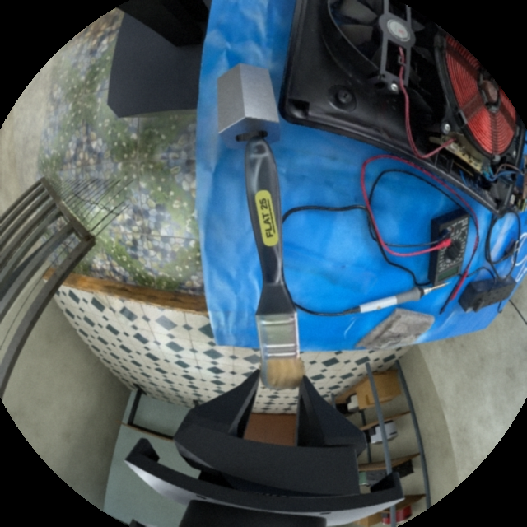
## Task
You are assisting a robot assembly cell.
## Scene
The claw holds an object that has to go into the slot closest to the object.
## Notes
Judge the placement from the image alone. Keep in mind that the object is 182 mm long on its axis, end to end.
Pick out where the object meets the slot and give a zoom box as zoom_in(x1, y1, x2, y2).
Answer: zoom_in(190, 50, 350, 210)
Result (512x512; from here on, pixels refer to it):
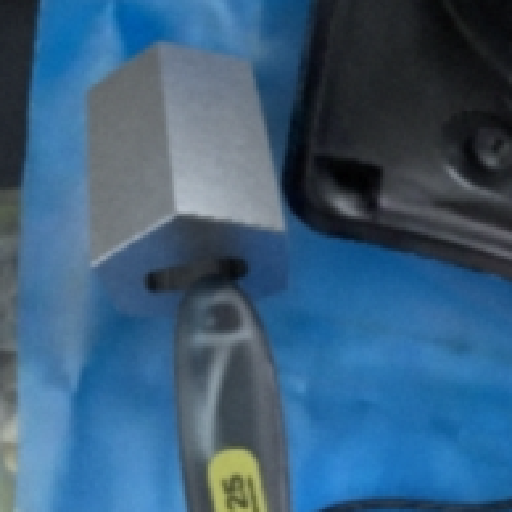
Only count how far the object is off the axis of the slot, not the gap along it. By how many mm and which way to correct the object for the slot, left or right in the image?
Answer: 3 mm left
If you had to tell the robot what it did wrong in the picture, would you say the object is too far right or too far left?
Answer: I'd say it's too far right.
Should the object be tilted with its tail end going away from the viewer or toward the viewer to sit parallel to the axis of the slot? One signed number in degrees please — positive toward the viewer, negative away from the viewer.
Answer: 3
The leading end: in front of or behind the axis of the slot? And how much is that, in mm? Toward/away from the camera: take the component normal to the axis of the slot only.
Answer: 0 mm
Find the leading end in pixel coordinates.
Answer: x=210, y=276
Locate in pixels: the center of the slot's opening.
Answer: x=195, y=275
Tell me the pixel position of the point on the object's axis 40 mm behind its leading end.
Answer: x=233, y=457
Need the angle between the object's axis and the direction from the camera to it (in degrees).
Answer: 61 degrees
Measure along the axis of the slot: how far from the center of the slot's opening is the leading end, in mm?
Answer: 1 mm
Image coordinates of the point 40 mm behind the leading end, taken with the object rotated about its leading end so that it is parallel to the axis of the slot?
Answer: x=231, y=454
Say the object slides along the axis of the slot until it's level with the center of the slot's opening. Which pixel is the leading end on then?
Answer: x=209, y=273
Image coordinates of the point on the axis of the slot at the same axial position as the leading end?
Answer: x=196, y=277
